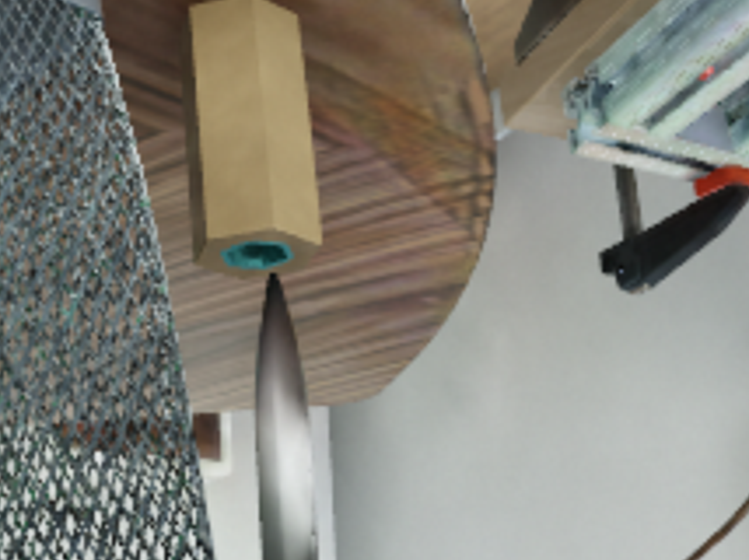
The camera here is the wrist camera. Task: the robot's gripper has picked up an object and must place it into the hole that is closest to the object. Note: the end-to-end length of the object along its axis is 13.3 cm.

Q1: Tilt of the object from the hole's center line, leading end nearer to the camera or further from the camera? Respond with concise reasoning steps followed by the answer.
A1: If it were straight, the object would be seen about 67° from end-on
It's seen about 62° from end-on
Its back end leans 67 - 62 = 5° nearer to the camera, so its leading end points further from the camera
So: Further

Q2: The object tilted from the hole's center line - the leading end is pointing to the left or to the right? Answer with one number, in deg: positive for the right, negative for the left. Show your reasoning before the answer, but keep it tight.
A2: Leading end at (273, 274)
30 mm back along its center line: (284, 454)
If it were straight, that would be at (287, 459)
The difference has a component of 2.1 px to the left
At about 6.76 px/mm, that's 2.1 / 6.76 = 0.3 mm
Its back end leans asin(0.3 / 30) = 1° that way, so its leading end points to the right
So: +1

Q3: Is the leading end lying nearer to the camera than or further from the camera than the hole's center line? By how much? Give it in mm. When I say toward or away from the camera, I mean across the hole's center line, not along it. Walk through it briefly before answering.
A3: Leading end at (273, 274), hole at (257, 255)
Gap along the axis ≈ 2.2 mm
Pushed straight in, it lands at (272, 261)
Its miss has a component of 7.6 px further from the camera
Scale that way ≈ 2.52 px/mm
Offset = 7.6 / 2.52 = 3.0 mm
So: Further, 3.0 mm
